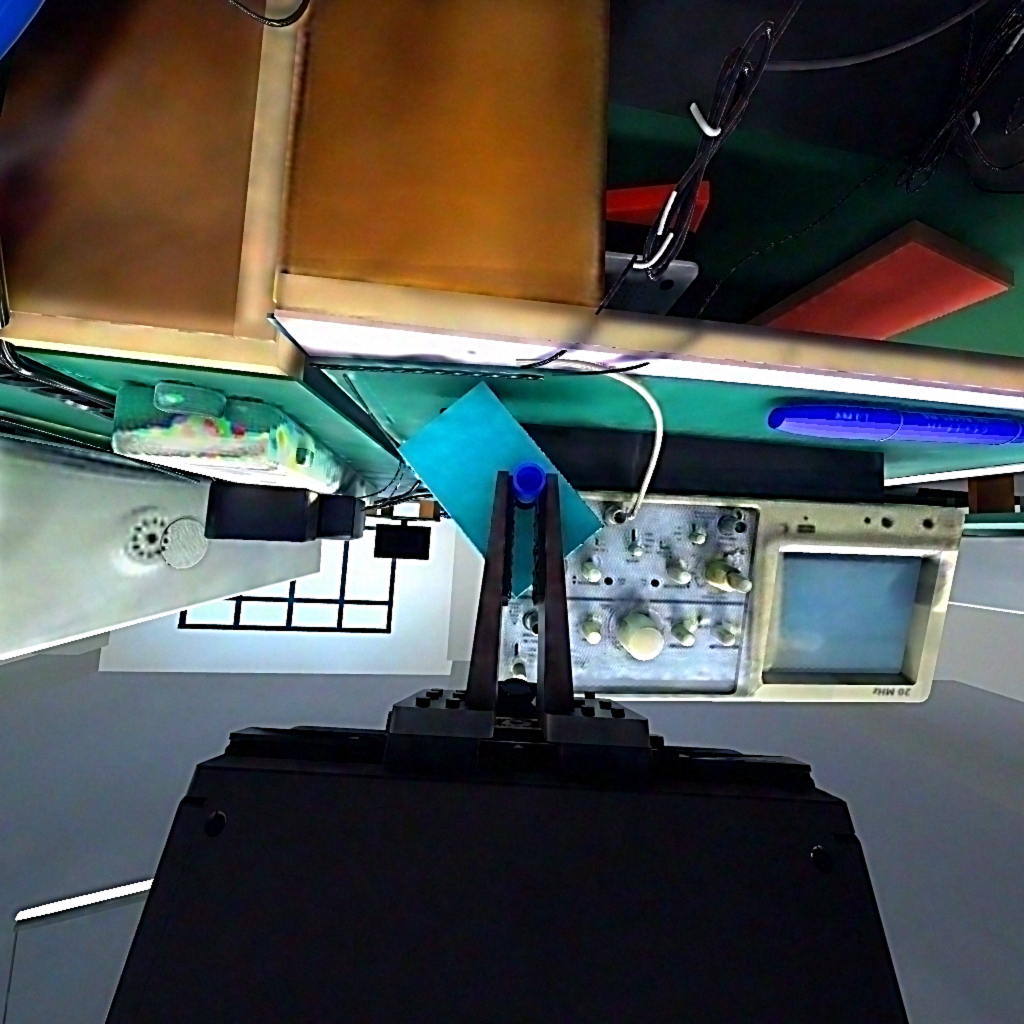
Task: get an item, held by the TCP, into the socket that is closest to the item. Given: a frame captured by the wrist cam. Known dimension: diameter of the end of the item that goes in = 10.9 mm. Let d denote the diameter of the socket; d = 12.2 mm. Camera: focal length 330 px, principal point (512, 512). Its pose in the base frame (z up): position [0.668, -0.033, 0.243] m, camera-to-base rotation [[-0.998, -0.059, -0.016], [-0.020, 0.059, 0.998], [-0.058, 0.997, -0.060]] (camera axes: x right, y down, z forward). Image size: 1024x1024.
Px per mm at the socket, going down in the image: 2.2
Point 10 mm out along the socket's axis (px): (525, 494)

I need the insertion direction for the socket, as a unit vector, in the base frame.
[-0.03, 1.00, 0.00]
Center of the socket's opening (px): (525, 496)
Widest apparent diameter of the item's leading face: 22 px
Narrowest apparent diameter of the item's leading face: 21 px
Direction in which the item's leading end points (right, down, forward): [0.01, 0.13, 0.99]
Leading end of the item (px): (526, 493)
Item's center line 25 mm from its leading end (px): (529, 479)
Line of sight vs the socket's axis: 6.4°

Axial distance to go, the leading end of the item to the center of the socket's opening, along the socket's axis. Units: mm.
Hard to tell when looking along the axis: about 6 to 22 mm. A side view would settle it.

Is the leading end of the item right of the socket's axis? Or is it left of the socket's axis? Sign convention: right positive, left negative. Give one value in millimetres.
0.0
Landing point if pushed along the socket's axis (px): (525, 496)

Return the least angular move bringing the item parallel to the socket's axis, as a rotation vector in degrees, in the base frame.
[-4, 0, 0]

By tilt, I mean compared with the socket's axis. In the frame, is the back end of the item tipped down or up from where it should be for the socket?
up

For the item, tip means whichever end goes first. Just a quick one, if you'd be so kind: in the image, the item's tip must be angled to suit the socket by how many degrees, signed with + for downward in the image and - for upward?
-3.8°
